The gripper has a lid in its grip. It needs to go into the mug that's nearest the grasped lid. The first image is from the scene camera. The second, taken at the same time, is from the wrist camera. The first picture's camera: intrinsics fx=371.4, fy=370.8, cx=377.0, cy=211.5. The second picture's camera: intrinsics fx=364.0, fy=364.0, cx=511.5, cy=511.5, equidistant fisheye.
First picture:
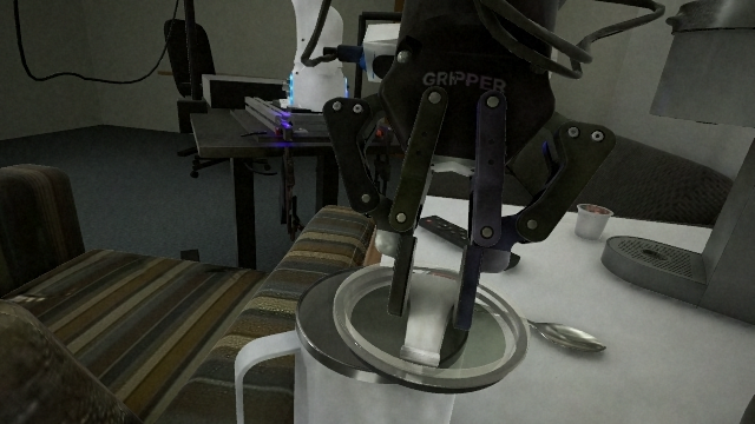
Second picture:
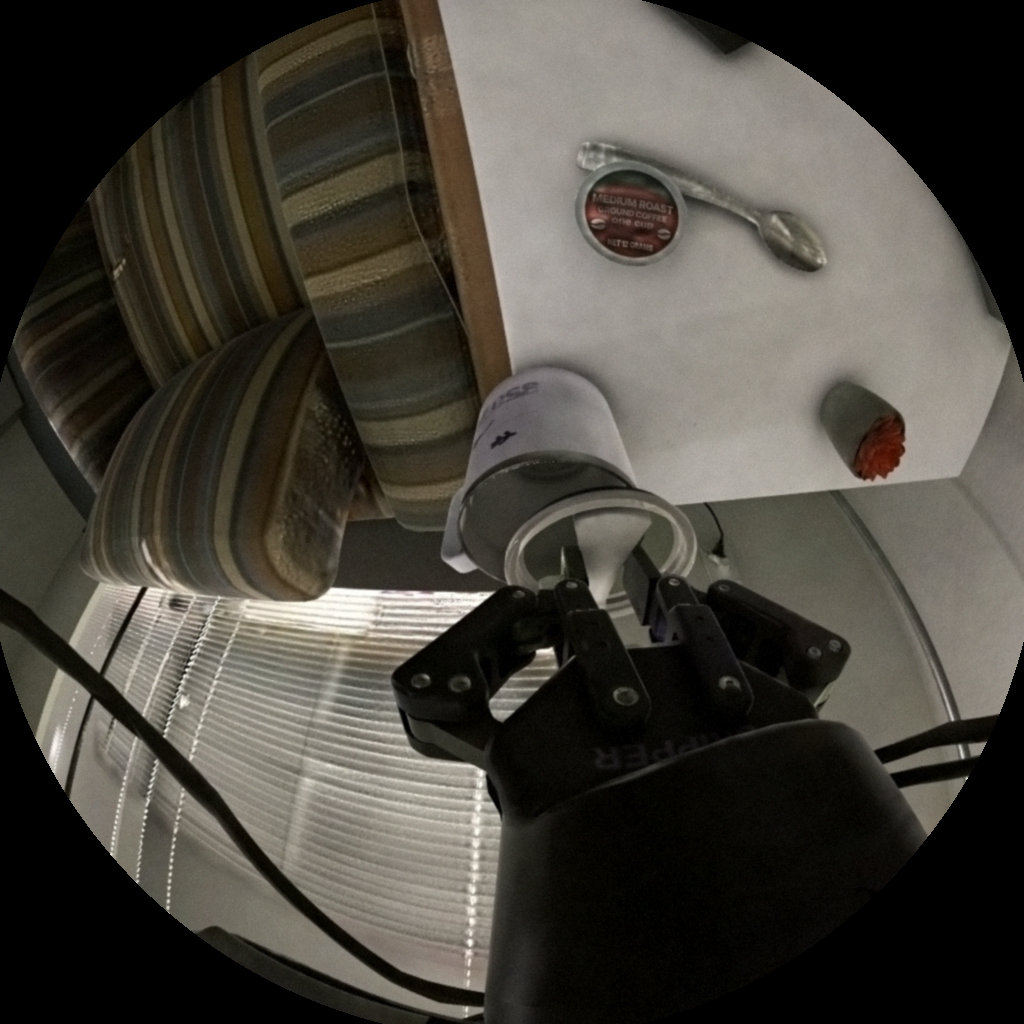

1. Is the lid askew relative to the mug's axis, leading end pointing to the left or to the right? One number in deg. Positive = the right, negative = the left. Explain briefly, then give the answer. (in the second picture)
Leading end at [599, 553]
10 mm back along its center line: [602, 570]
If it were straight, that would be at [602, 570]
The difference has a component of 0.2 px to the right
At about 2.16 px/mm, that's 0.2 / 2.16 = 0.1 mm
Its back end leans asin(0.1 / 10) = 1° that way, so its leading end points to the left
=> -1

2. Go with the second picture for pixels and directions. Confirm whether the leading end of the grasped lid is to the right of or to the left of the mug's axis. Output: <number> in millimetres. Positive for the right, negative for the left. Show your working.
Leading end at [599, 553], mug at [552, 537]
Gap along the axis ≈ 2.6 mm
Pushed straight in, it lands at [599, 549]
Its miss has a component of 45.4 px to the right
Scale that way ≈ 2.12 px/mm
Offset = 45.4 / 2.12 = 21.4 mm
=> 21.4

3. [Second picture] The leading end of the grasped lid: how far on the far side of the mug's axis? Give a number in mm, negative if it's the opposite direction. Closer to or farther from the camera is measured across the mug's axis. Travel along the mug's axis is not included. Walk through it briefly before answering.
The second picture: leading end at [599, 553], mug at [552, 537]
The first picture: leading end at [426, 324], mug at [383, 308]
Let g be the gap along the axis, d the offset away from the second picture's camera, and s the offset to the right in the second picture
s ≈ 21.4 mm
In the second picture it looks 9.2 mm out along the axis: 0.75 g + 0.66 d - 0.06 s = 9.2
In the first picture it looks -5.1 mm out along the axis: 0.82 g - 0.58 d + 0.01 s = -5.1
Solving: g = 2.6 mm, d = 12.9 mm
=> 12.9

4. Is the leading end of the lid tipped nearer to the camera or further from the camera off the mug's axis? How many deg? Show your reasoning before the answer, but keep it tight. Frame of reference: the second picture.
Leading end at [599, 553]
10 mm back along its center line: [602, 570]
If it were straight, that would be at [602, 570]
The difference has a component of 0.2 px nearer to the camera
At about 1.27 px/mm, that's 0.2 / 1.27 = 0.2 mm
Its back end leans asin(0.2 / 10) = 1° that way, so its leading end points further from the camera
=> 1 deg further
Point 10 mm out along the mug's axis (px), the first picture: [385, 291]
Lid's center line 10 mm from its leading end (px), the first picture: [429, 306]
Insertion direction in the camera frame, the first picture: [-0.09, 0.93, 0.36]
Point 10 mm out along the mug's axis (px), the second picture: [553, 554]
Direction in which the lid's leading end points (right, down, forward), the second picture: [0.03, -0.69, 0.73]
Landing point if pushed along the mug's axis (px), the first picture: [425, 328]

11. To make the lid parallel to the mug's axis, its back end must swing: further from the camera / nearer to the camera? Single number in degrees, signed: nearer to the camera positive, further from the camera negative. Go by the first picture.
1
